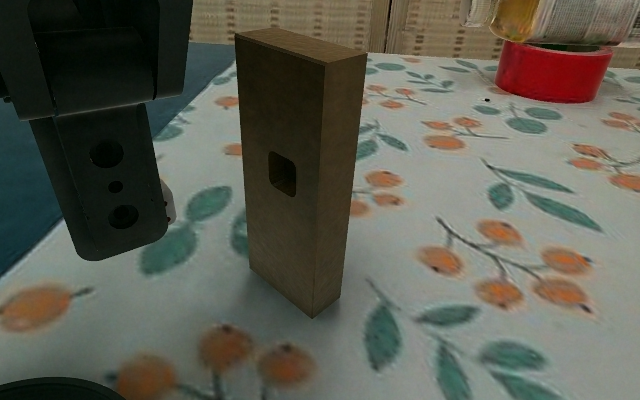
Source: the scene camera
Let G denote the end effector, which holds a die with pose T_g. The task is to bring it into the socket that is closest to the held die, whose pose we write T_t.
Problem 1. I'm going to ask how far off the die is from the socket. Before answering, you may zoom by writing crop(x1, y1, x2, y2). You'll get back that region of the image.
crop(110, 80, 310, 280)
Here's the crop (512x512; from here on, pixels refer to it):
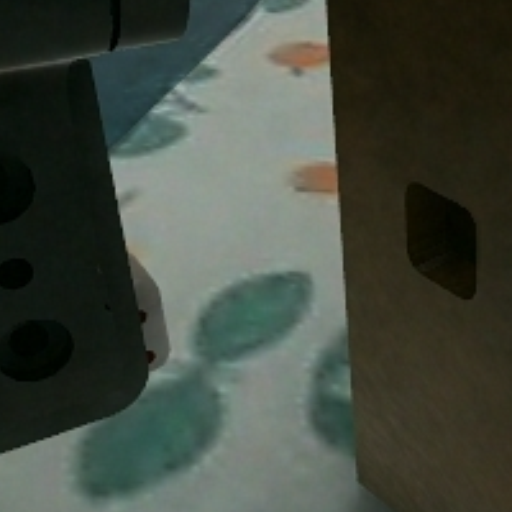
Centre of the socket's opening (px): x=440, y=241
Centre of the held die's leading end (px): x=154, y=302
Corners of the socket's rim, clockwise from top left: x=404, y=175, x=477, y=214, x=476, y=308, x=406, y=265
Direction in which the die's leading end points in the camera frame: [0.80, -0.30, 0.51]
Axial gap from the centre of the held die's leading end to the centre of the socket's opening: 37 mm
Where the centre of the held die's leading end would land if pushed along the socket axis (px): x=403, y=201

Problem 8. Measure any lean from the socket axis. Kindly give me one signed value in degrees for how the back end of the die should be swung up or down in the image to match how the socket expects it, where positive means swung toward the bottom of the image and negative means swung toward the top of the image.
+6°

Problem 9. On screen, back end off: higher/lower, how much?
Higher, 6°

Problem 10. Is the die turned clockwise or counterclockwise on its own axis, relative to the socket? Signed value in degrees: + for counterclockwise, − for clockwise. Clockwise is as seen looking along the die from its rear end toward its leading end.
1

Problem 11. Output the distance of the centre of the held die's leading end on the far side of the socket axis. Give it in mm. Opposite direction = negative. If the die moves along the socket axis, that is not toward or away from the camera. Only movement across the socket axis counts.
4

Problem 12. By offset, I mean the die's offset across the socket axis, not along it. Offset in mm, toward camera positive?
-4 mm

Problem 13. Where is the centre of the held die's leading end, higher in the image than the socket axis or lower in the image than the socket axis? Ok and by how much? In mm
7 mm higher

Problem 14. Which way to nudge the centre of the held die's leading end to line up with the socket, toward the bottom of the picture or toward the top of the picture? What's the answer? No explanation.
Down

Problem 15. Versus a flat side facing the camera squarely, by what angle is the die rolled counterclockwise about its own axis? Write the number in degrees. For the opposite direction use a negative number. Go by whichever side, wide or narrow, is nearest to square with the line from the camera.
-33

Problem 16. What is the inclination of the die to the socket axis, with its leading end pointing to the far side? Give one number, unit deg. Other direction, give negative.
-8

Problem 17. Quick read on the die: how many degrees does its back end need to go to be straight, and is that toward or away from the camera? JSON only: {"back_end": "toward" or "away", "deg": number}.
{"back_end": "toward", "deg": 8}
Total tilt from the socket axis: 10°
